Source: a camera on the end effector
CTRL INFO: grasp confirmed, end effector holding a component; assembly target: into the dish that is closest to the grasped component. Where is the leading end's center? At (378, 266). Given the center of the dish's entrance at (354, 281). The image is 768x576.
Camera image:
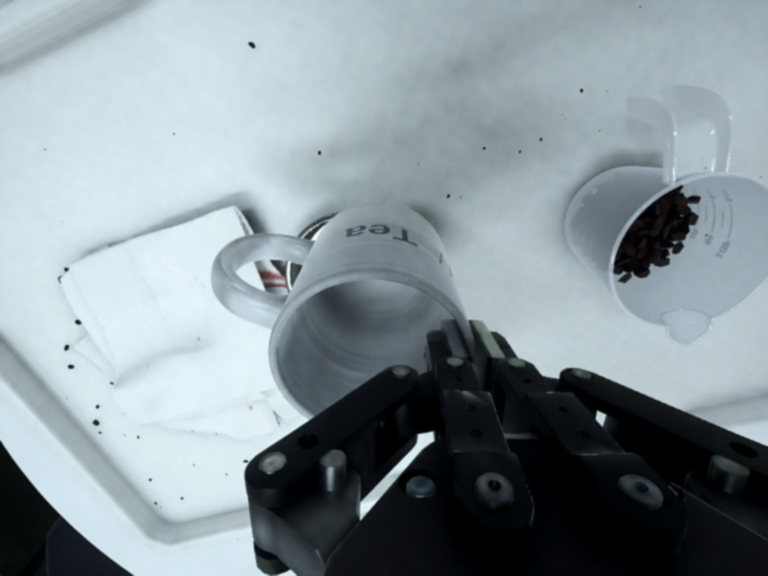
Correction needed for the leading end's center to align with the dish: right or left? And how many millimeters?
left, 13.3 mm

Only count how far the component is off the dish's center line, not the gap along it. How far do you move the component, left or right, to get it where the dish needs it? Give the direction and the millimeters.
13.3 mm left

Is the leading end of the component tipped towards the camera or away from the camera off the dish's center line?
towards

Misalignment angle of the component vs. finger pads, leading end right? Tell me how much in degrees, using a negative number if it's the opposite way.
0

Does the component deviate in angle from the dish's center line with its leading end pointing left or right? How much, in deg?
left, 2°

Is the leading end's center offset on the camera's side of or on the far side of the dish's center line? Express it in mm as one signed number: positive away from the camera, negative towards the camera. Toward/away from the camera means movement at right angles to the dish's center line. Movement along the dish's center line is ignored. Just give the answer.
-24.3
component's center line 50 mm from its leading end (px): (375, 308)
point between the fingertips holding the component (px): (458, 341)
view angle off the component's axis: 24°
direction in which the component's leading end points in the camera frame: [0.02, -0.46, 0.89]
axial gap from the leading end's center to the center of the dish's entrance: 25.9 mm
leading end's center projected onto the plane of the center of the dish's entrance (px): (380, 252)
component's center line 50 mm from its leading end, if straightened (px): (373, 303)
